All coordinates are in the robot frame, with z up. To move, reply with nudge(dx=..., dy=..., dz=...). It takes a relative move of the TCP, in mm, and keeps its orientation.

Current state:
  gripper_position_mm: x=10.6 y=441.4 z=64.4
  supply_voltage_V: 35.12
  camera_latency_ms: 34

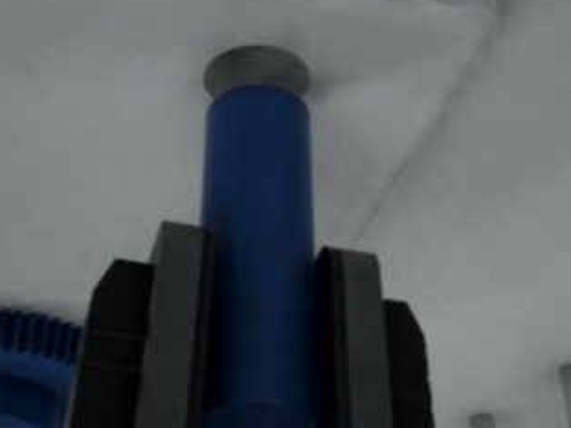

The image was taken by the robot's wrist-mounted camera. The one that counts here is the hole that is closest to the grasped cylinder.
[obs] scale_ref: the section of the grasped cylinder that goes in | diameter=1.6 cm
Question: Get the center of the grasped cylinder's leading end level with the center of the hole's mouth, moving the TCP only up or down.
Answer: nudge(dx=0.0, dy=0.0, dz=-8.6)
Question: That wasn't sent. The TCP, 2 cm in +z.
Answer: nudge(dx=0.0, dy=0.0, dz=20.0)
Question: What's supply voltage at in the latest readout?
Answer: 35.12 V
